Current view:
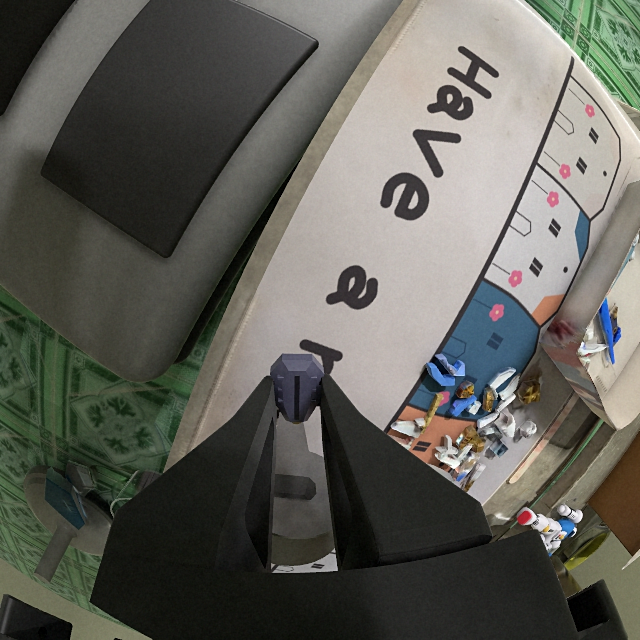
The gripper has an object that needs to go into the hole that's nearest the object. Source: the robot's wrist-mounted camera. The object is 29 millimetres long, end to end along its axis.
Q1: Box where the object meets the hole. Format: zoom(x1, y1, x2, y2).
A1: zoom(130, 310, 410, 590)
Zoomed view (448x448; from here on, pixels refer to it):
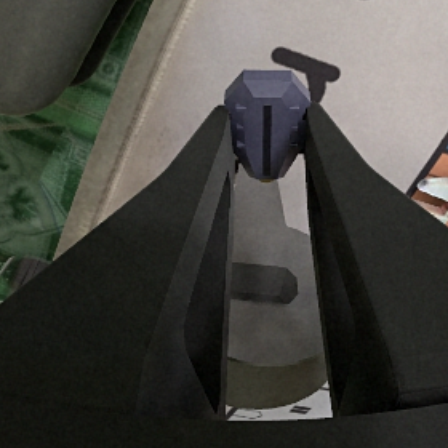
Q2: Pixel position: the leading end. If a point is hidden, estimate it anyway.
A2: (266, 175)
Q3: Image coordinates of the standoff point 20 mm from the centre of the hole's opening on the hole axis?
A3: (269, 233)
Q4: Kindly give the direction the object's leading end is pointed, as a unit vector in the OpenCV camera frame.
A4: [-0.05, 0.89, 0.45]
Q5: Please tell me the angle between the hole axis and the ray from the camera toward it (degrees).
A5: 44
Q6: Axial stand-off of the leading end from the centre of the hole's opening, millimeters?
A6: 42.9 mm
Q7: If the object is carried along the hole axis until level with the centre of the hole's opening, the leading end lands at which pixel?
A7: (243, 294)
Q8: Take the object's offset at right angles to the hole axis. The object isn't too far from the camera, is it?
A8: No, it isn't.
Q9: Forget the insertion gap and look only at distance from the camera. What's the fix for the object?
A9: Move it away from the camera.
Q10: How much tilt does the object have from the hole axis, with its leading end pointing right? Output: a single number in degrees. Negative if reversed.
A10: 7
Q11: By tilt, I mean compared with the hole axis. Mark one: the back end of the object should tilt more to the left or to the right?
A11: right
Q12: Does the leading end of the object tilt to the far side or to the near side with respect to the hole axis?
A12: far side
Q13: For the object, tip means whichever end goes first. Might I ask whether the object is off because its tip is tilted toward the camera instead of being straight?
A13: No
